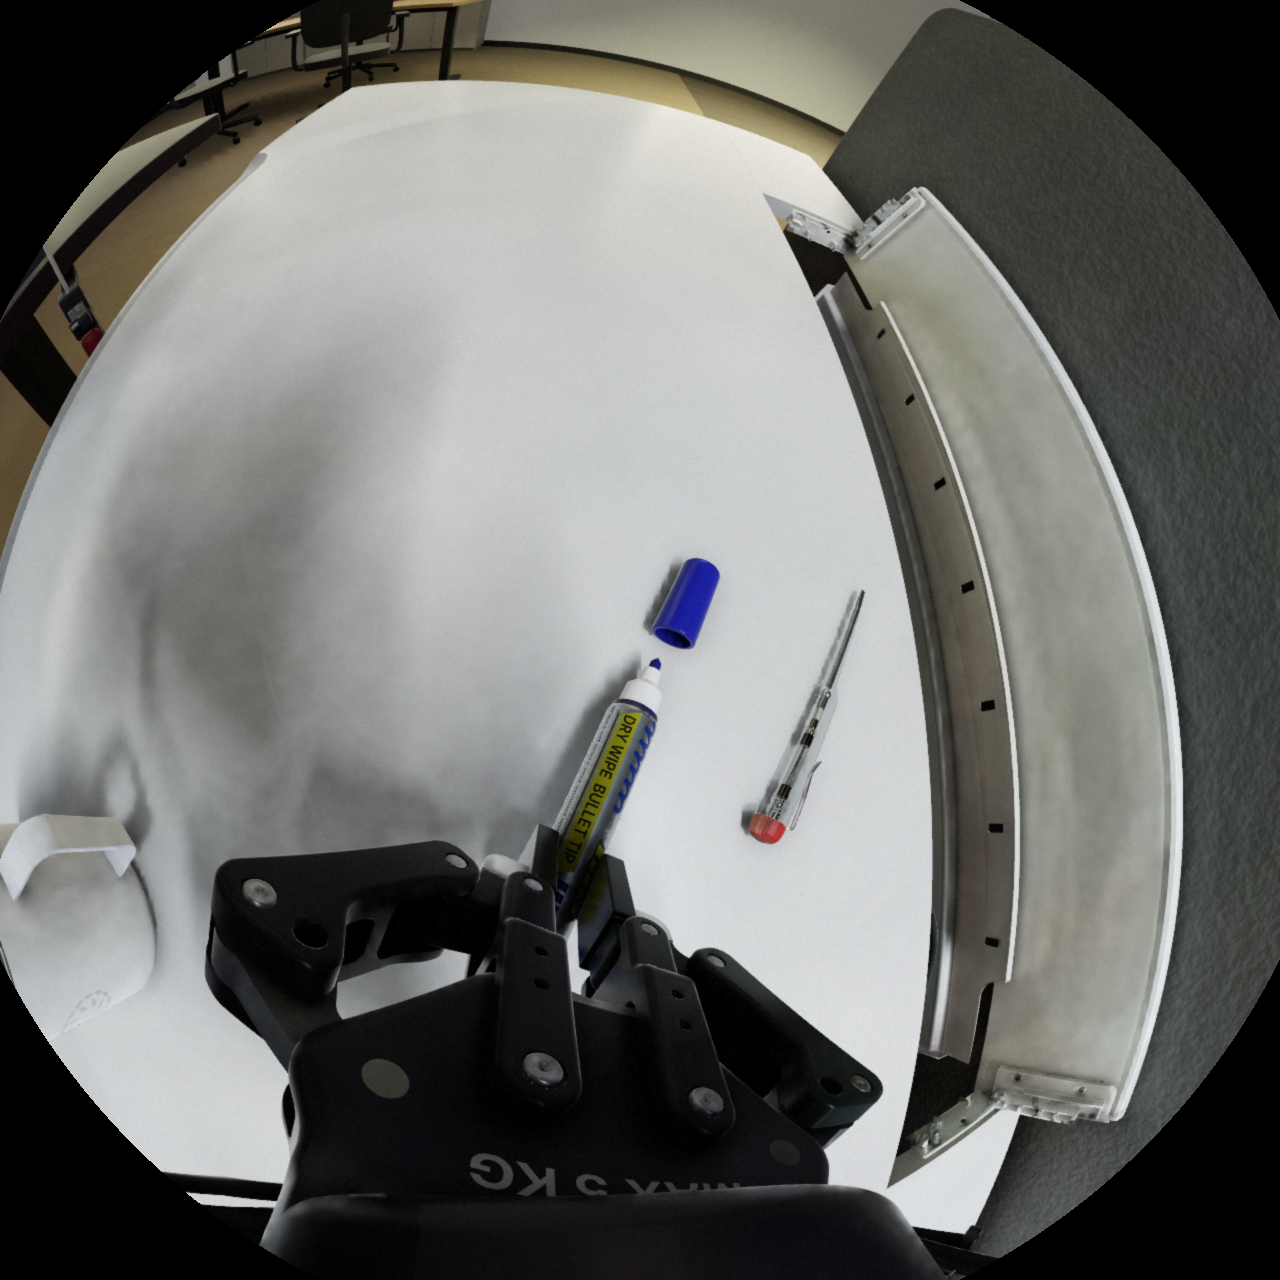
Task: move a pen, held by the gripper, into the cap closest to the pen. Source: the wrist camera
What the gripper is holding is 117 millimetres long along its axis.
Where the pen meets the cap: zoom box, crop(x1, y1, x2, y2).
crop(570, 560, 750, 740)
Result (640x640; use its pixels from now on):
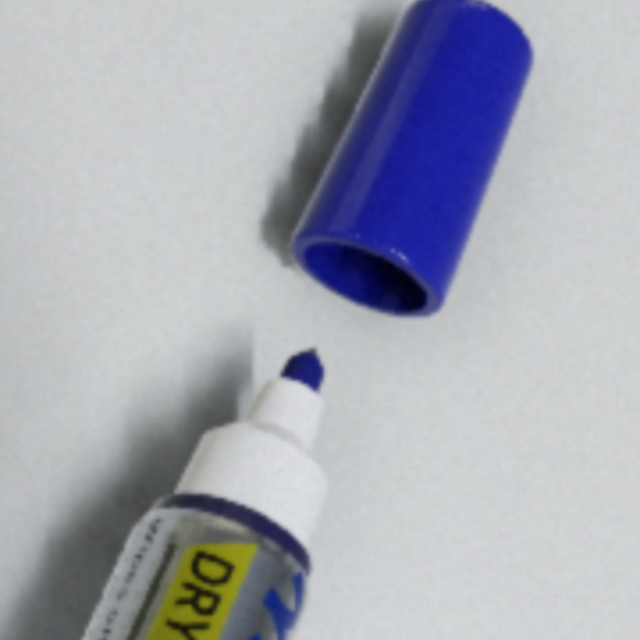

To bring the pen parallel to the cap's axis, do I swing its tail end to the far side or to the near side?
Far side

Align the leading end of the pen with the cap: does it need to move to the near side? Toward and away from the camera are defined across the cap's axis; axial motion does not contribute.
No
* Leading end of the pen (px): (315, 346)
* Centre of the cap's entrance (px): (365, 277)
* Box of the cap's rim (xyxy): [304, 242, 427, 312]
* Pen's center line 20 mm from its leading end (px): (250, 497)
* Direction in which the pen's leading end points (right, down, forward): [0.36, -0.77, 0.53]
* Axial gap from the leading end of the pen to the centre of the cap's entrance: 12 mm
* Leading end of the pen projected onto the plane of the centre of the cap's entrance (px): (356, 252)
